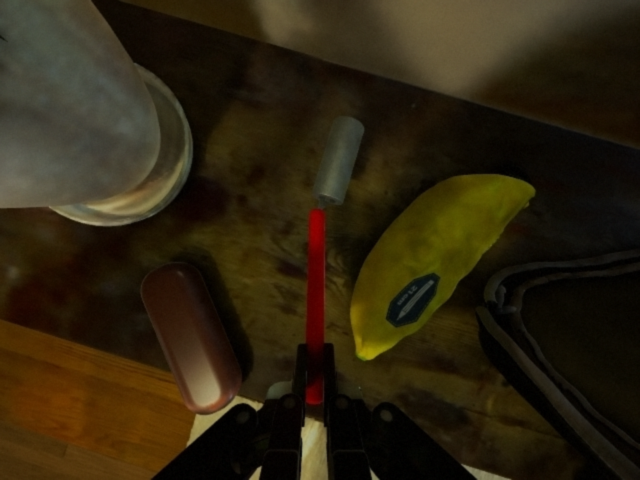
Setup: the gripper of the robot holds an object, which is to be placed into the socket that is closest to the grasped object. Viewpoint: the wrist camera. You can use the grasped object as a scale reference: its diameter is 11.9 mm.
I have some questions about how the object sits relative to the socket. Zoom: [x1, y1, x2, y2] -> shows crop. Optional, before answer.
[270, 180, 370, 280]
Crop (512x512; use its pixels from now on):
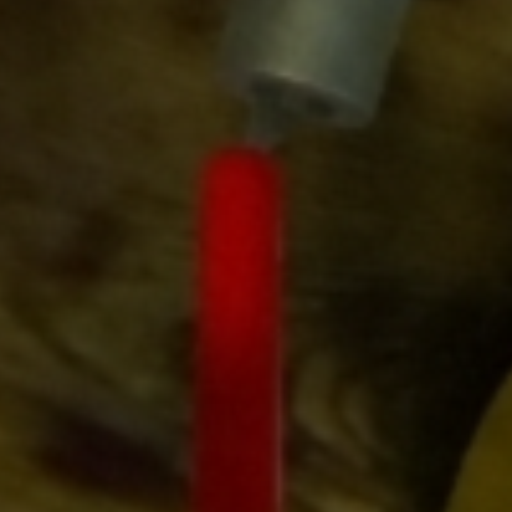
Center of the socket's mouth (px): [292, 99]
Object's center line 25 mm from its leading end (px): [239, 312]
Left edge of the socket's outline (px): [247, 86]
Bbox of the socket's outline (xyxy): [248, 82, 336, 115]
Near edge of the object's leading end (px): [243, 142]
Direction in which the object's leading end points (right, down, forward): [0.01, -0.94, 0.33]
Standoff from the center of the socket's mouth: 10 mm
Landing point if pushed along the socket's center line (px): [260, 97]
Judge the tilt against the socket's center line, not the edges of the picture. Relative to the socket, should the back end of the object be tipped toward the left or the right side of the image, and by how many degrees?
Toward the left side, 14 degrees
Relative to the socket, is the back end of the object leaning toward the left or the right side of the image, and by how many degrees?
Toward the right side, 14 degrees
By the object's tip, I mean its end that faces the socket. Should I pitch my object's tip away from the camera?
No.
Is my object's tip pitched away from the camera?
Yes.
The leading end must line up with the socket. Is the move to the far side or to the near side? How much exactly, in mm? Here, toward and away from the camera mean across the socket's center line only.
Can't tell exactly from this view: probably between 16 mm to the near side and 2 mm to the near side. I'd look again from closer, or from another side.
